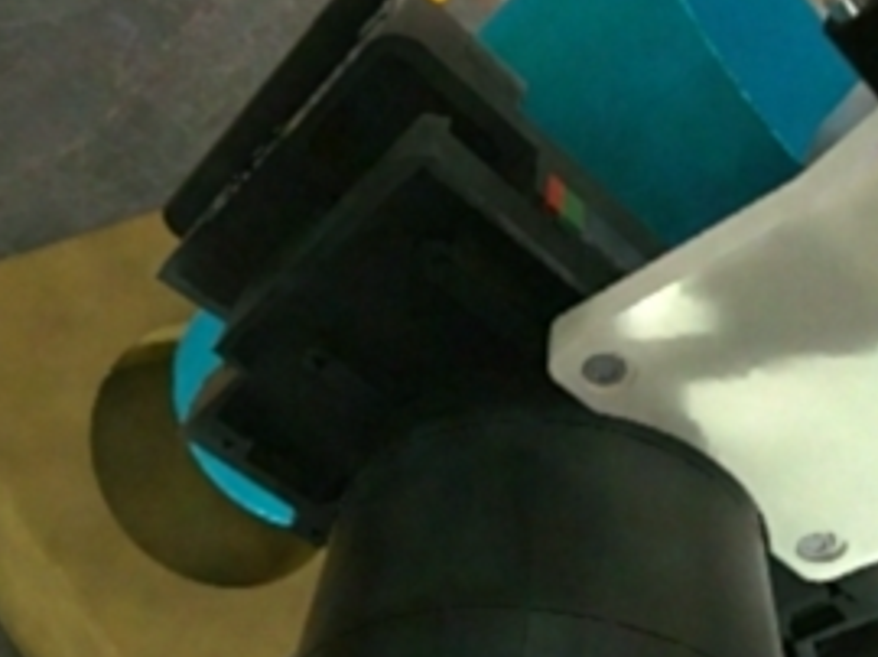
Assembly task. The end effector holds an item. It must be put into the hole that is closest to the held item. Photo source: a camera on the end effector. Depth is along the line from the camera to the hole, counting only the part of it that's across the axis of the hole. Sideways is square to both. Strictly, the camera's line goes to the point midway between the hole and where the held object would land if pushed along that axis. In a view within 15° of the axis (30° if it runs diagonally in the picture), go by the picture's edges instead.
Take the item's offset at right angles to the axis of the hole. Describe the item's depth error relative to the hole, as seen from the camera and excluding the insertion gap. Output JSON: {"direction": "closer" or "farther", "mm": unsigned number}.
{"direction": "farther", "mm": 21}

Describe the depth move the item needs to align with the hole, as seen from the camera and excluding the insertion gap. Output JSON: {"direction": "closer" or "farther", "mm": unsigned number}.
{"direction": "closer", "mm": 21}

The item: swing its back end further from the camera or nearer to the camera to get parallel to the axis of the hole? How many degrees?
0°
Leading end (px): (295, 401)
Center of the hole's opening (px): (231, 447)
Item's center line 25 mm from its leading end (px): (343, 366)
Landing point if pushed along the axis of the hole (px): (280, 412)
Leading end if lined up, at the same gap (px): (246, 436)
